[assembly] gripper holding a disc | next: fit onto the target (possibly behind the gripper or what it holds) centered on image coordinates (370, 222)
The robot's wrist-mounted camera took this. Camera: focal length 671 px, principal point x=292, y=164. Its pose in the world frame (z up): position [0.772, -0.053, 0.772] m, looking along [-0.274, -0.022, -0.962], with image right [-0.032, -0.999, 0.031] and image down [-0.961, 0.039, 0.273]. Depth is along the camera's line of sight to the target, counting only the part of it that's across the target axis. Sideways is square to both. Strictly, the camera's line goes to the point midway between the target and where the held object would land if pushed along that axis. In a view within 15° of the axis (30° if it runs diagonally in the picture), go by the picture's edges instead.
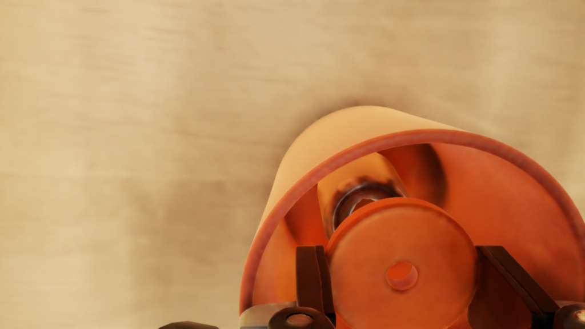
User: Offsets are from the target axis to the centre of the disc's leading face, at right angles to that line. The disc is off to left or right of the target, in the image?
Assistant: Right
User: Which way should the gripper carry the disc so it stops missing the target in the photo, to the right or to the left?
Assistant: It should carry it to the left.
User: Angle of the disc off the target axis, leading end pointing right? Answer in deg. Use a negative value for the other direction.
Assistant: -1
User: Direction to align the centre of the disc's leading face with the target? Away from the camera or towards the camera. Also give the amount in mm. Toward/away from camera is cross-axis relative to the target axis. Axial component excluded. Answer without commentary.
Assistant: 2.1 mm towards
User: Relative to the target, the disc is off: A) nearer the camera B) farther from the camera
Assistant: B
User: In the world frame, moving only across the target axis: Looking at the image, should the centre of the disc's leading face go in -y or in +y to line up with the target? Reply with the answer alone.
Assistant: +y
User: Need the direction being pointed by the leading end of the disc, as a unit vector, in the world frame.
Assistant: [-0.02, 0.01, -1.00]
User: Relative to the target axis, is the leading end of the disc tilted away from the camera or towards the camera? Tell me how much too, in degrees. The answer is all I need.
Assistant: 1° away
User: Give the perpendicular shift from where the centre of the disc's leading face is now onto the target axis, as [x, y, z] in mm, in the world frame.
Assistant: [1.1, 2.9, 0.0]
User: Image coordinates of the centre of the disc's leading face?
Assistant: x=397, y=264
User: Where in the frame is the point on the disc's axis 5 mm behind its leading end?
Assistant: x=400, y=272
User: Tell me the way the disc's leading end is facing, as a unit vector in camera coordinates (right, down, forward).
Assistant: [-0.04, -0.25, 0.97]
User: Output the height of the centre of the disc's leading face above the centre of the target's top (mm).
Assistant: 27.3
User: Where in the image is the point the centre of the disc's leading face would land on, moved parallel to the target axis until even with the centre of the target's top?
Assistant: x=380, y=225
